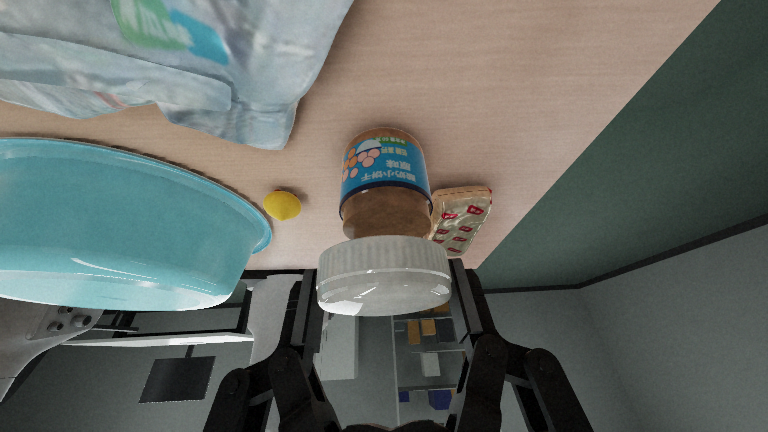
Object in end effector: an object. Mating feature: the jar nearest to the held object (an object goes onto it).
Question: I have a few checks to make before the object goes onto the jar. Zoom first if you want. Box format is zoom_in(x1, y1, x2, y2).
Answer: zoom_in(210, 90, 480, 360)
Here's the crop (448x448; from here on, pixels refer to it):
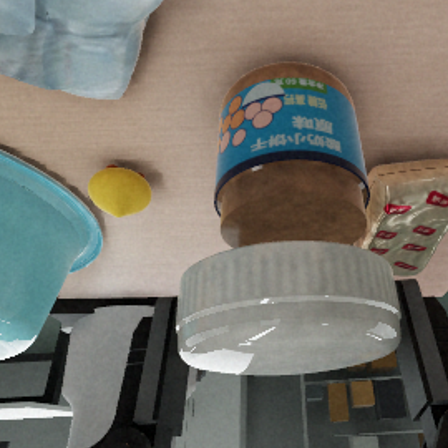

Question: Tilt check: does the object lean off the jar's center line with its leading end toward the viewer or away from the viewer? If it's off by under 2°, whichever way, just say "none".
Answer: none

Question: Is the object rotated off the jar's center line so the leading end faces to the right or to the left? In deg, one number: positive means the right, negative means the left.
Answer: -1

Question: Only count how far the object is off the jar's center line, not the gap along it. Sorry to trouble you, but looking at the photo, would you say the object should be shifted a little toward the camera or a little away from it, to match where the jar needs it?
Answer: away

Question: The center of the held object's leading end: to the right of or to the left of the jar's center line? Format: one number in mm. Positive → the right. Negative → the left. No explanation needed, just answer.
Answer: -3.7
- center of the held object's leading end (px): [286, 283]
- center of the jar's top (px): [293, 232]
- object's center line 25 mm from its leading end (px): [291, 362]
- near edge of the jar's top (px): [292, 192]
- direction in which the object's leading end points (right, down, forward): [-0.06, -0.87, 0.49]
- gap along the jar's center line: 30.5 mm
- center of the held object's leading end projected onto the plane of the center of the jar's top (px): [283, 206]
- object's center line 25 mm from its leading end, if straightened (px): [290, 362]
